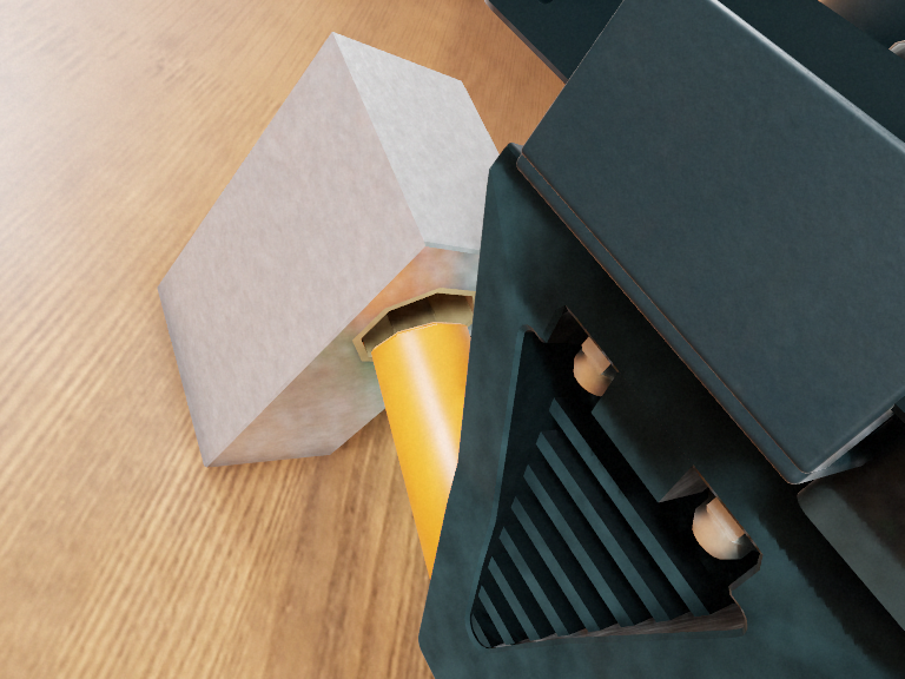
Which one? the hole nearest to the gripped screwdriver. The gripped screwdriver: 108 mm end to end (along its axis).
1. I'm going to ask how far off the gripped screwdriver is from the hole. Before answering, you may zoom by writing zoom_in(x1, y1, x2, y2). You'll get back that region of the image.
zoom_in(280, 220, 580, 520)
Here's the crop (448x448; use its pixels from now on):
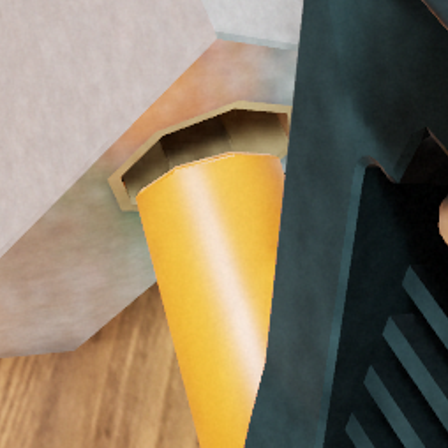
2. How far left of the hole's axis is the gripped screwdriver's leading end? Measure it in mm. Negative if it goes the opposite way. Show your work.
Leading end at [207, 179], hole at [208, 159]
Gap along the axis ≈ 2.4 mm
Pushed straight in, it lands at [201, 163]
Its miss has a component of 7.8 px left
Scale that way ≈ 8.01 px/mm
Offset = 7.8 / 8.01 = 1.0 mm
Answer: 1.0
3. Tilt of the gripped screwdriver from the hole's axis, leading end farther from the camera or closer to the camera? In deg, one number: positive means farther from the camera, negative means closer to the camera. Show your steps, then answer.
Leading end at [207, 179]
20 mm back along its center line: [251, 333]
If it were straight, that would be at [267, 324]
The difference has a component of 4.2 px farther from the camera
At about 2.31 px/mm, that's 4.2 / 2.31 = 1.8 mm
Its tail end leans asin(1.8 / 20) = 5° that way, so its leading end points closer to the camera
Answer: -5
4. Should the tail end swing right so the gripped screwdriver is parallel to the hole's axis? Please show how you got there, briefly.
Leading end at [207, 179]
20 mm back along its center line: [251, 333]
If it were straight, that would be at [267, 324]
The difference has a component of 18.4 px left
At about 8.47 px/mm, that's 18.4 / 8.47 = 2.2 mm
Its tail end leans asin(2.2 / 20) = 6° that way, so its leading end points right
Answer: yes
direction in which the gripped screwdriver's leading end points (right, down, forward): [-0.27, -0.91, 0.30]
